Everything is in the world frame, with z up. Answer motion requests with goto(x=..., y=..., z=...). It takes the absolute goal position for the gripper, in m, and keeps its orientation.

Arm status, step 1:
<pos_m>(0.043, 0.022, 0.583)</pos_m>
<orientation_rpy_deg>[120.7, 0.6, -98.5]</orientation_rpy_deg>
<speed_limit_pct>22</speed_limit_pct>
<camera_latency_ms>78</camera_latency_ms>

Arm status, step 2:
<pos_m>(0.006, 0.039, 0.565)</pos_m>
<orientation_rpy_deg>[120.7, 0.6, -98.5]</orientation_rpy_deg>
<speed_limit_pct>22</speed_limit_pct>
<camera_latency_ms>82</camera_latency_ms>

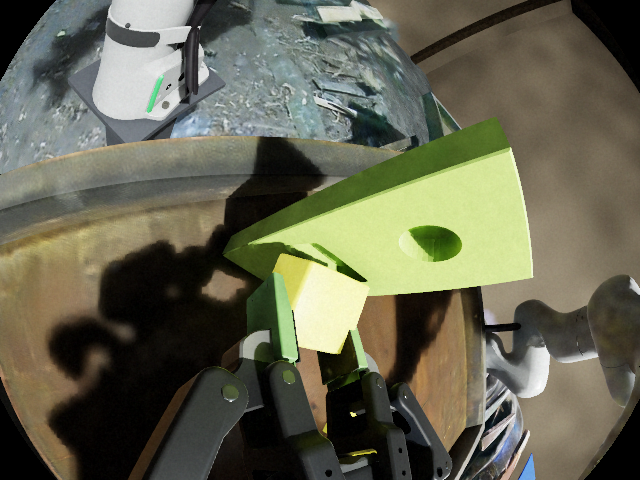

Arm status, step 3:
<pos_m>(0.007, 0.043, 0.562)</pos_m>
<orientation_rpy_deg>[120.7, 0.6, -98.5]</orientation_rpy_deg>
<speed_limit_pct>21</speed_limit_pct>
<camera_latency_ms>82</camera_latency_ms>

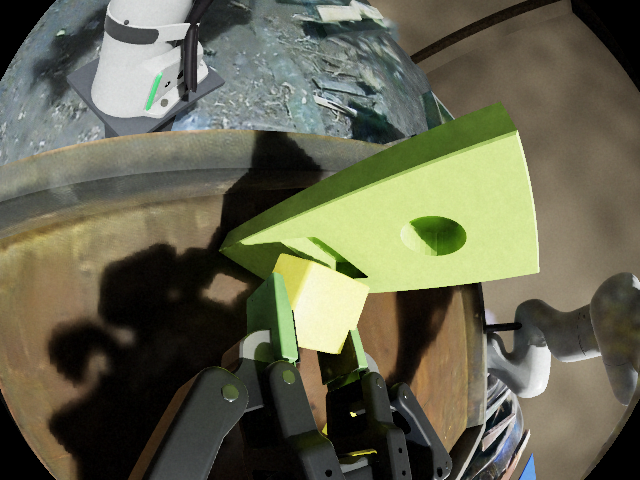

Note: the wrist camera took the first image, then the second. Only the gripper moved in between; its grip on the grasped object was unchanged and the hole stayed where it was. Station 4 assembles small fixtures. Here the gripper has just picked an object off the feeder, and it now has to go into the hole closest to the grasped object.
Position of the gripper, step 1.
(0.043, 0.022, 0.583)
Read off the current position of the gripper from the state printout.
(0.007, 0.043, 0.562)
